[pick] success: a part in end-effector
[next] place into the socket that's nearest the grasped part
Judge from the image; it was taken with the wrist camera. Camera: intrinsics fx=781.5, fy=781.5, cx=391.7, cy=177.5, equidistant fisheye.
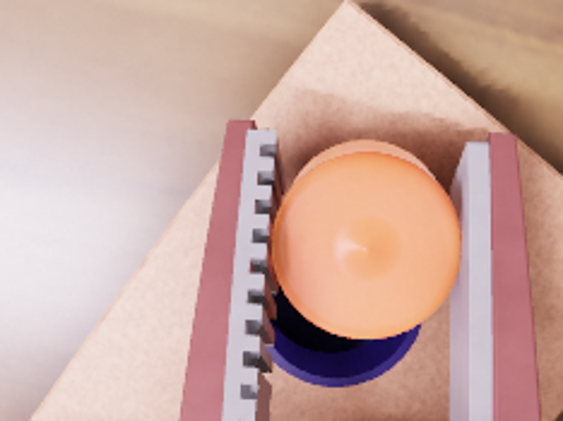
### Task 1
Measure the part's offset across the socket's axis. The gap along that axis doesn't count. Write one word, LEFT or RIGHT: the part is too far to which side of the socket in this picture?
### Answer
RIGHT
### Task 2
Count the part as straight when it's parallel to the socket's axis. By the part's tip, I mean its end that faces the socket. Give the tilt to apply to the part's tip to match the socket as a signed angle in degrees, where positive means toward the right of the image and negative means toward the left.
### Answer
-5°
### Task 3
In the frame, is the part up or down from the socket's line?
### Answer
It's up from the line in the frame.
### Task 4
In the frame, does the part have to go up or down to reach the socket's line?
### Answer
It has to go down in the frame.
